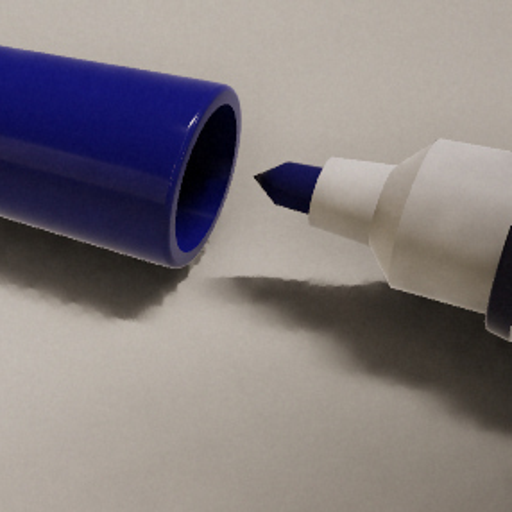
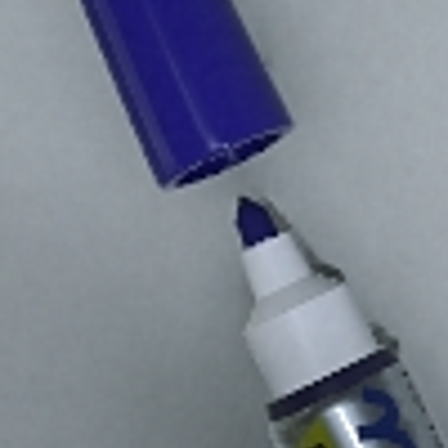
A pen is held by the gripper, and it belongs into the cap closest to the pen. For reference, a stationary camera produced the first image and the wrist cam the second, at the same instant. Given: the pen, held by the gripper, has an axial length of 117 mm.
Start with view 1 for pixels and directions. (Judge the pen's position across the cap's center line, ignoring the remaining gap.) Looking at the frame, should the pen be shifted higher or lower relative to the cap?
Lower
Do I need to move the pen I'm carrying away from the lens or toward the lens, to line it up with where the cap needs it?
I need to move it away from the lens.
